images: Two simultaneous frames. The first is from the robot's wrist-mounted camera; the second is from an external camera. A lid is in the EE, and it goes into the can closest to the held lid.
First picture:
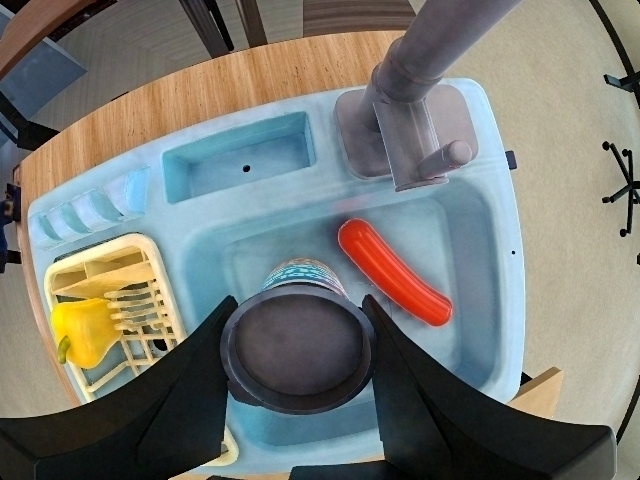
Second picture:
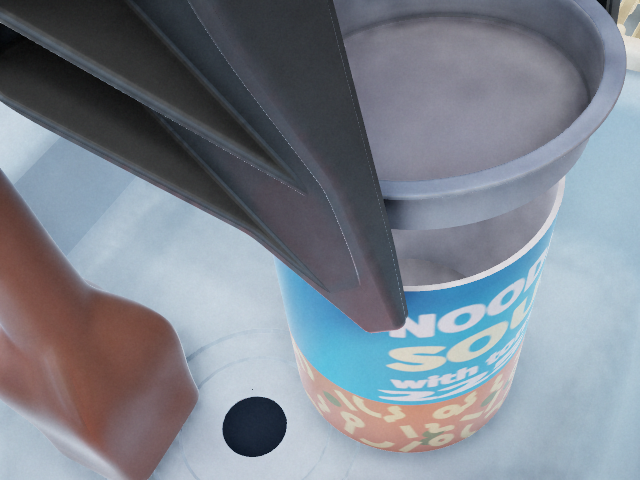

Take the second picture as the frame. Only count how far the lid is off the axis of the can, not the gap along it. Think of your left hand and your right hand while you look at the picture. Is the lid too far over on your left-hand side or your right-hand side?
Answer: It's too far over on the right-hand side.
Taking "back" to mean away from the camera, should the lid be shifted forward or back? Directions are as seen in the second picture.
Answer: back
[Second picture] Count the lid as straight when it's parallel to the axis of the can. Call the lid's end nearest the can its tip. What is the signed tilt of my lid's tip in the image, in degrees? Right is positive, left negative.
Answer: 5°
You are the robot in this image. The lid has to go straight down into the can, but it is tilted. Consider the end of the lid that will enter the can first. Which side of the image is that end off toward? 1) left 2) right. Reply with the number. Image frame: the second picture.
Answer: 2
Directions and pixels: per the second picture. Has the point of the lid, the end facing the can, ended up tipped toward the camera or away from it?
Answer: Toward the camera
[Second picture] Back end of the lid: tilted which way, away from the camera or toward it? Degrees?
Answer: Away from the camera, 4°
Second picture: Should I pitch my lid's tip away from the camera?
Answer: Yes.
